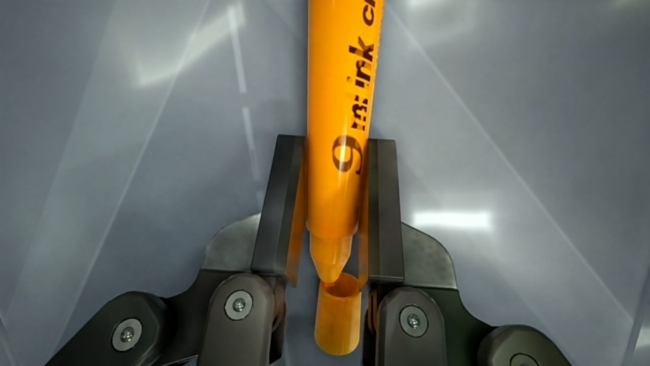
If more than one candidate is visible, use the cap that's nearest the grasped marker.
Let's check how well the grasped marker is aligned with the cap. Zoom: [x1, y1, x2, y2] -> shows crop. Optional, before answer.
[270, 200, 400, 330]
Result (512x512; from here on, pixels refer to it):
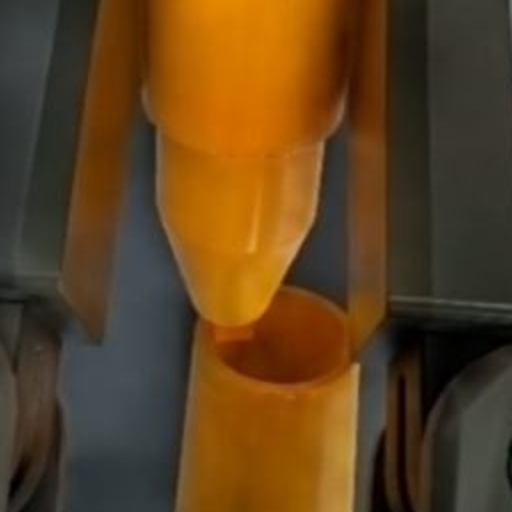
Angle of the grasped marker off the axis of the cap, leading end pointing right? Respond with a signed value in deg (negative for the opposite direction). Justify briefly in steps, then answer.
Leading end at [232, 340]
30 mm back along its center line: [250, 58]
If it were straight, that would be at [250, 44]
The difference has a component of 2.0 px right
At about 11.95 px/mm, that's 2.0 / 11.95 = 0.2 mm
Its back end leans asin(0.2 / 30) = 0° that way
Answer: 0
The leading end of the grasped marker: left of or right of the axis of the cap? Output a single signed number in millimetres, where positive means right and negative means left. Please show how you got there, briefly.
Leading end at [232, 340], cap at [277, 333]
Gap along the axis ≈ 1.6 mm
Pushed straight in, it lands at [231, 354]
Its miss has a component of 44.4 px left
Scale that way ≈ 10.5 px/mm
Offset = 44.4 / 10.5 = 4.2 mm
Answer: -4.2
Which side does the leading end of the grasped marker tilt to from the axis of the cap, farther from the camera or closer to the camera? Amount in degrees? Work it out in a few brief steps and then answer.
If it were straight, the grasped marker would be seen about 51° from end-on
It's seen about 46° from end-on
Its back end leans 51 - 46 = 5° closer to the camera, so its leading end points farther from the camera
Answer: Farther, 5°
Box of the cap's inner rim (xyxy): [207, 289, 348, 384]
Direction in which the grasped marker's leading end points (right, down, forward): [-0.05, 0.92, 0.38]
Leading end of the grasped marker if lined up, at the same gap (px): [278, 320]
